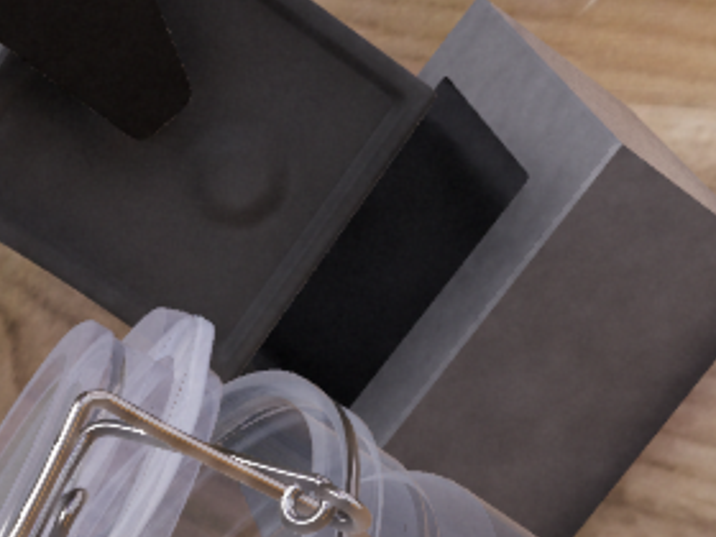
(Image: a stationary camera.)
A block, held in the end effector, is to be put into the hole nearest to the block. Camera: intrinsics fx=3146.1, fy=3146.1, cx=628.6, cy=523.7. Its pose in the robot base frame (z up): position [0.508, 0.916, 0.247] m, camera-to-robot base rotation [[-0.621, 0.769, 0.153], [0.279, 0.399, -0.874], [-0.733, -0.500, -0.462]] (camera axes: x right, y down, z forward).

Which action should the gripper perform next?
Swing the block's rear end 8° to the near side, pivoting on its leading end. Twist it 6° clockwise, as seen from its rear end. Move the block 1 mm to the near side. Then push it straight in.
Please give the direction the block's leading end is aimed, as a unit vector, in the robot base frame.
[-0.02, 0.14, -0.99]
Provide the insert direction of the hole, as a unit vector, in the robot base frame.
[0.00, 0.00, -1.00]
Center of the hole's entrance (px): (377, 262)
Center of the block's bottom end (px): (309, 218)
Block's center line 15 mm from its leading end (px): (230, 163)
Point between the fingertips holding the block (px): (159, 97)
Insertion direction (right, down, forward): [0.73, 0.50, 0.46]
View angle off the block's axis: 79°
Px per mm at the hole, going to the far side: 2.3
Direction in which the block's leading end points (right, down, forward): [0.78, 0.54, 0.33]
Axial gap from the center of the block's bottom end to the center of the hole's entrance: 13 mm
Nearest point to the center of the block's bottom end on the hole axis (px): (311, 216)
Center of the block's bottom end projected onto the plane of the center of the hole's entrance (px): (374, 264)
